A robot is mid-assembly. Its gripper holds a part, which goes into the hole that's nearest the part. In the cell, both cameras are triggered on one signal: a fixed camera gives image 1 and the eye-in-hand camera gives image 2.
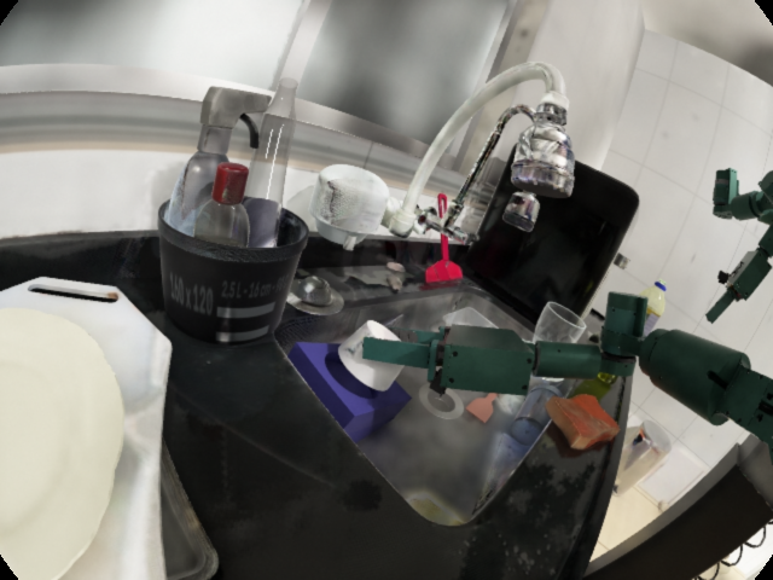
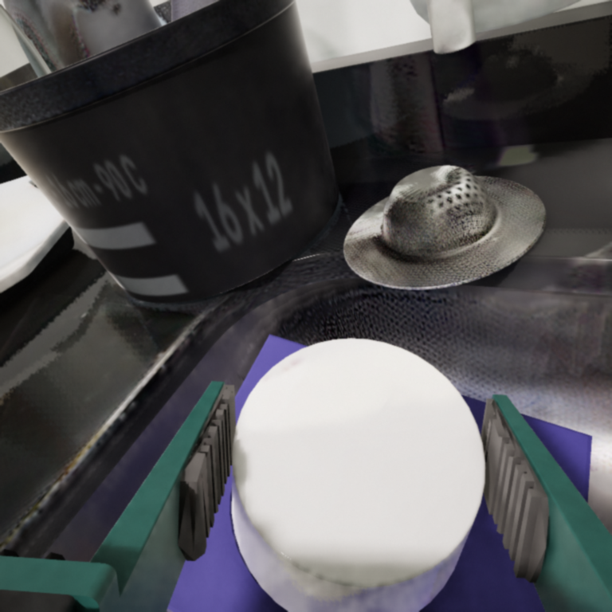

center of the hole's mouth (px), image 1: (353,374)
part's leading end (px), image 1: (364,367)
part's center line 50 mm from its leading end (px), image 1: (389,338)
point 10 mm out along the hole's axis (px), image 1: (357,368)
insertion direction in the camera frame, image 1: [-0.59, 0.79, 0.19]
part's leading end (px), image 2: (347,494)
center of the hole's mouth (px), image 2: (339,494)
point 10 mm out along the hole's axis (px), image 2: (339,485)
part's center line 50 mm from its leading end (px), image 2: (357,443)
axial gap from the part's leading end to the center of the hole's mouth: 16.2 mm
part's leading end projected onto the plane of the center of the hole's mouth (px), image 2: (347,508)
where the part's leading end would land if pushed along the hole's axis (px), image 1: (356,376)
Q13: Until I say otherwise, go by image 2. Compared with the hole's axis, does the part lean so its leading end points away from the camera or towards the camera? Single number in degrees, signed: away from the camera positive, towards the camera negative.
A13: 3
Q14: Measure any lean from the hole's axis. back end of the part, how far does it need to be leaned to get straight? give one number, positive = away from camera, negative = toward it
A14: +3°
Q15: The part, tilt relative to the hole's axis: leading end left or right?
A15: left
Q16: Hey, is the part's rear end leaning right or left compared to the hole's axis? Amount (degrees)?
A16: right, 2°
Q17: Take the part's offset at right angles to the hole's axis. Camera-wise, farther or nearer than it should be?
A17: Nearer
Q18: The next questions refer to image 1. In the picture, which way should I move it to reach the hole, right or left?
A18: left
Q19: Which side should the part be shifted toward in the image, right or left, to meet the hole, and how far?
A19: Left, 5.2 mm
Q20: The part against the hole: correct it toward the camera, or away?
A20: toward the camera
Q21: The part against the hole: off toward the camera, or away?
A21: away
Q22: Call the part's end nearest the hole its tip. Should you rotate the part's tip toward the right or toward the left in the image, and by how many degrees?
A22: Toward the right, 3°
